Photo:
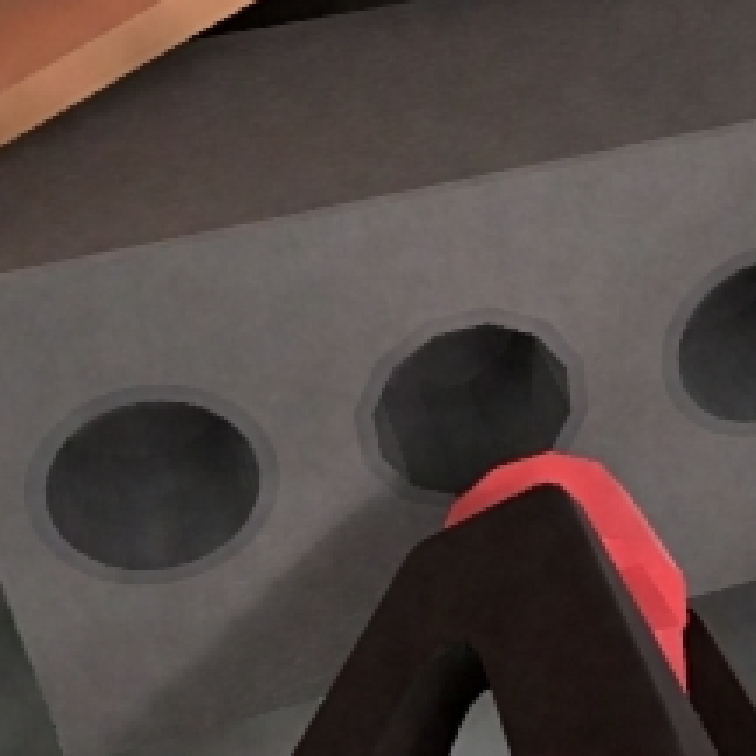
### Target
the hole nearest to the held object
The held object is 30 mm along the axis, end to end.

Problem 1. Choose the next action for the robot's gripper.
Tilt the held object's rear end 4° left and 2° to the far side, pivoting on its leading end. Move the held object 4 mm to the near side. Then slide it straight in.
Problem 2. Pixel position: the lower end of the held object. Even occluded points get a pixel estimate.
(531, 537)
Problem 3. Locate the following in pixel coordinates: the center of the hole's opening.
(474, 412)
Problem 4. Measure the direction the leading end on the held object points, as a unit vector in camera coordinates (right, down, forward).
[-0.38, -0.48, 0.79]
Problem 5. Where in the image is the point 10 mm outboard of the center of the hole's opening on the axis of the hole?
(502, 476)
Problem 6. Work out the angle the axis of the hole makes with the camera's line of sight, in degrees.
36°
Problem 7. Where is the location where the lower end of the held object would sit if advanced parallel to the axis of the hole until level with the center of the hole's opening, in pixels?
(491, 444)
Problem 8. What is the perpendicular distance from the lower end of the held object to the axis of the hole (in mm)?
4 mm
